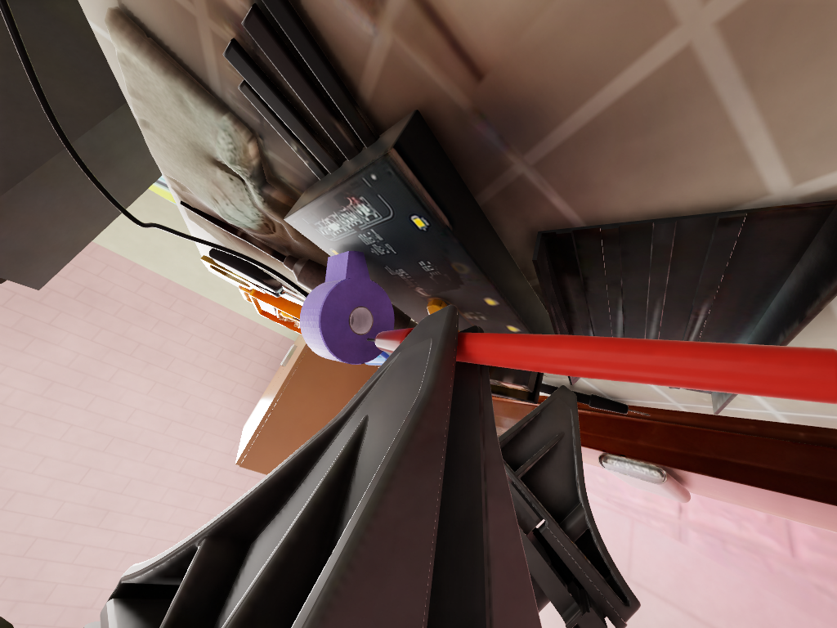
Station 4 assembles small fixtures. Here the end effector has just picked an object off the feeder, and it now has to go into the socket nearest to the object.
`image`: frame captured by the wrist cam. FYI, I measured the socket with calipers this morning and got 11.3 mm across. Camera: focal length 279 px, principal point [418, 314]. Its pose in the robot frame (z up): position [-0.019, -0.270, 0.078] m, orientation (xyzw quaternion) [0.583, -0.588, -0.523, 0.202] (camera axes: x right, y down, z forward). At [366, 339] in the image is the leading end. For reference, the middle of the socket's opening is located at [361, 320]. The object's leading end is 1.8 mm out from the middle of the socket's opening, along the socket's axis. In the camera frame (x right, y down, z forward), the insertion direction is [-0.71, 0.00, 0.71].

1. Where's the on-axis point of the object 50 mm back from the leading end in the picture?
[446, 345]
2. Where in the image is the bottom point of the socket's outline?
[360, 333]
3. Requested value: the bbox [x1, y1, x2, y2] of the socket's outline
[349, 307, 372, 333]
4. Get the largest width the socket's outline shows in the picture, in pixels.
27 px
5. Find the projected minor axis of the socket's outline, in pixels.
22 px
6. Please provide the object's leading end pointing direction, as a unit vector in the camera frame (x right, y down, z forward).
[-0.60, 0.04, 0.80]
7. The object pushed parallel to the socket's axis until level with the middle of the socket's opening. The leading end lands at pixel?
[364, 339]
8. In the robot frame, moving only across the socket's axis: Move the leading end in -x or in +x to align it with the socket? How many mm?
+x, 5.0 mm
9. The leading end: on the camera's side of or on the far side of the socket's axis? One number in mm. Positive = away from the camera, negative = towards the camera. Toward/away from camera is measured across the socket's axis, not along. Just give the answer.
+2.3
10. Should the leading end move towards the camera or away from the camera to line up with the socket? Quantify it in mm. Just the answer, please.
towards, 2.3 mm
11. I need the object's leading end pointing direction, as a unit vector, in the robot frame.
[-0.55, 0.83, -0.04]
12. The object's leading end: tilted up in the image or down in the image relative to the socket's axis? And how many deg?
down, 1°
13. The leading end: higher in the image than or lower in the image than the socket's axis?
lower
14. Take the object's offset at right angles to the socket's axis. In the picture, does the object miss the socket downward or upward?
It misses downward in the picture.
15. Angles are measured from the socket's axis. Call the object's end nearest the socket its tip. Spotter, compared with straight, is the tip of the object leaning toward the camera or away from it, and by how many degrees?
Away from the camera, 8°
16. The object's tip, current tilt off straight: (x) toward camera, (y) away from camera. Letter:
y
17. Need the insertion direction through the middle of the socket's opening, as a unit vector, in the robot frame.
[-0.43, 0.90, 0.00]
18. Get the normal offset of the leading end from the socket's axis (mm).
8.2 mm
